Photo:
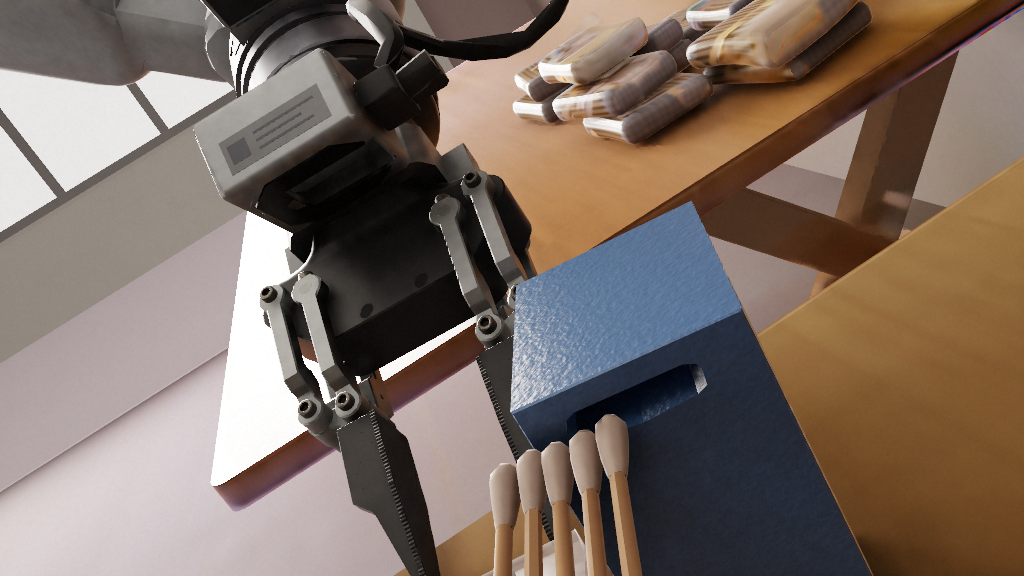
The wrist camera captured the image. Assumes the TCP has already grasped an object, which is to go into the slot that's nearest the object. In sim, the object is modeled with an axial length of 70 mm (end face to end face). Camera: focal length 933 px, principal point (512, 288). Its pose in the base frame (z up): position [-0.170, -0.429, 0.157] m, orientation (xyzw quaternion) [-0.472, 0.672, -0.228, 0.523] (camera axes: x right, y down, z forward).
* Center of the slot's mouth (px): (636, 405)
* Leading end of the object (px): (559, 444)
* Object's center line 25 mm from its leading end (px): (566, 563)
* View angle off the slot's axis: 32°
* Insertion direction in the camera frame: [0.02, -0.41, 0.91]
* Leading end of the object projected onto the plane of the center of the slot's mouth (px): (559, 432)
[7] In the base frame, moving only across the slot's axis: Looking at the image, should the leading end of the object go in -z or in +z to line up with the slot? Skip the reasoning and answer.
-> -z
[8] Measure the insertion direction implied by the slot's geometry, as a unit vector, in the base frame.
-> [1.00, -0.03, 0.00]
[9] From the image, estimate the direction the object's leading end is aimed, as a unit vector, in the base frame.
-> [1.00, -0.03, 0.00]
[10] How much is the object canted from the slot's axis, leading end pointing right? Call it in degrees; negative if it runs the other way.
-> 0
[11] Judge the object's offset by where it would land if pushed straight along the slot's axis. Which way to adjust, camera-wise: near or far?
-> Near.
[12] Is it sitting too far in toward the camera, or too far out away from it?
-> Too far out away from it
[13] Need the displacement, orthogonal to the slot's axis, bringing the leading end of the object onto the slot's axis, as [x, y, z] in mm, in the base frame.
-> [-0.4, -11.8, -1.2]
